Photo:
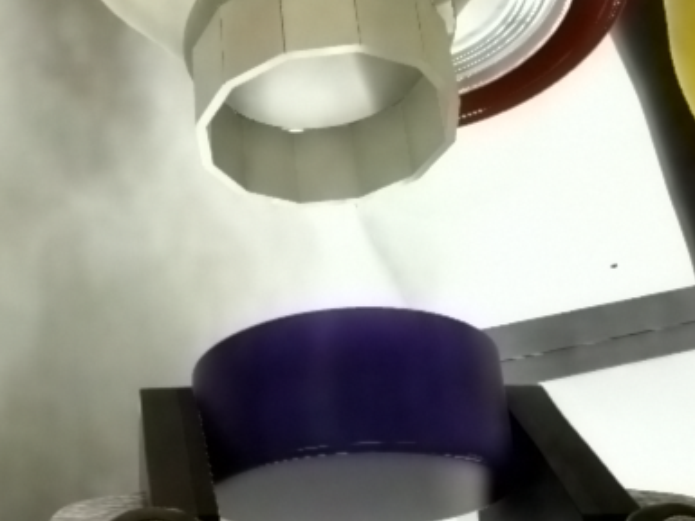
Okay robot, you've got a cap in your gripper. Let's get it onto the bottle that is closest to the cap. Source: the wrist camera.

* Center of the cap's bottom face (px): [340, 366]
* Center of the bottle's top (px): [326, 134]
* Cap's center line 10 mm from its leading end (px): [347, 439]
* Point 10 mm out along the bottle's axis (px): [333, 193]
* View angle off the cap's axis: 69.9°
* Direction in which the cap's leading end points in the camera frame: [-0.01, -0.90, 0.44]
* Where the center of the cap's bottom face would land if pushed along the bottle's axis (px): [320, 183]
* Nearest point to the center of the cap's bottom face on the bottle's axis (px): [348, 323]
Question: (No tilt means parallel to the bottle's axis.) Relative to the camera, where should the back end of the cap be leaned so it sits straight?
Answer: Toward the camera
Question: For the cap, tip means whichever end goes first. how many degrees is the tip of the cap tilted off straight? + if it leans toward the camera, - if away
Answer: +6.8°
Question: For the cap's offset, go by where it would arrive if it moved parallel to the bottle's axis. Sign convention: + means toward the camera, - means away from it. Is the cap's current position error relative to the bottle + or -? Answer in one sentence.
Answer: The error is -.
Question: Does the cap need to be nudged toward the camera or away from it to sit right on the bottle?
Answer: Toward it
